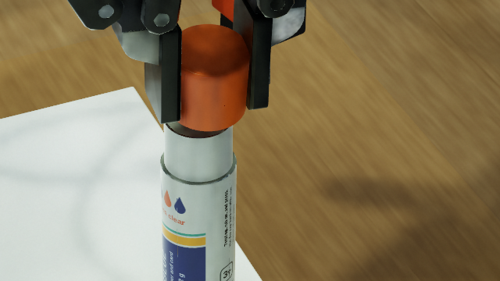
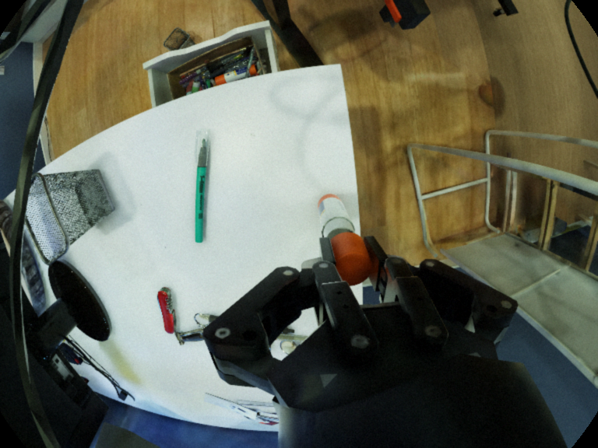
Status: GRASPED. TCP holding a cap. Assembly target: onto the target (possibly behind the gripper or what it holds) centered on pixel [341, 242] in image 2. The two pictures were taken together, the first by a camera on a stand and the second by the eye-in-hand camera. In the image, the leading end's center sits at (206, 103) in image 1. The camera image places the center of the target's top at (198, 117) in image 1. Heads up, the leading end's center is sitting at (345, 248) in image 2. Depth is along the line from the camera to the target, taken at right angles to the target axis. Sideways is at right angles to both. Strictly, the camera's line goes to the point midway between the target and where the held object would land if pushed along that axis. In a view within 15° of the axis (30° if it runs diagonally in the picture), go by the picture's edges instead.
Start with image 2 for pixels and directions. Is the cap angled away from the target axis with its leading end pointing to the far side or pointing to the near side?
near side
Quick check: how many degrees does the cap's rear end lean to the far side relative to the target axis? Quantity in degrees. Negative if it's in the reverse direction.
8
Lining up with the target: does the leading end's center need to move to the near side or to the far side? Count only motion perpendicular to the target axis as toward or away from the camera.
near side
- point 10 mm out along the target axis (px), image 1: (198, 94)
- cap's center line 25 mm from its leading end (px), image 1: (209, 49)
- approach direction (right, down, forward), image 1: [-0.02, 0.79, 0.61]
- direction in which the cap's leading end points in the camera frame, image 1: [-0.07, 0.70, 0.71]
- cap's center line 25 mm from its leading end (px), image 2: (351, 270)
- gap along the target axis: 6.7 mm
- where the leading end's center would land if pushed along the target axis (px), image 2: (344, 244)
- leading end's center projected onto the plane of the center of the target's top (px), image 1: (206, 119)
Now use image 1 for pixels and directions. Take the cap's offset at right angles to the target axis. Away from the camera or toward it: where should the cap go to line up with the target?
Away from it
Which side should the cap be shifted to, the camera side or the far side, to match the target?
The far side, 1.1 mm.
